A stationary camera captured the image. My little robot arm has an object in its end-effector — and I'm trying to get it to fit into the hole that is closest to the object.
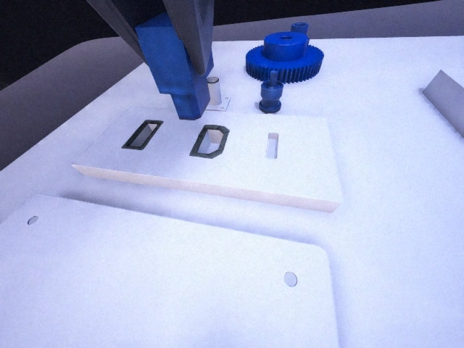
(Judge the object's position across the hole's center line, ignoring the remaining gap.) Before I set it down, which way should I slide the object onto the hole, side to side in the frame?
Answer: Right
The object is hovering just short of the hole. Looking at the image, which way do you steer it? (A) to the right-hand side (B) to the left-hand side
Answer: A
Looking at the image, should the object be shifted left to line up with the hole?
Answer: No
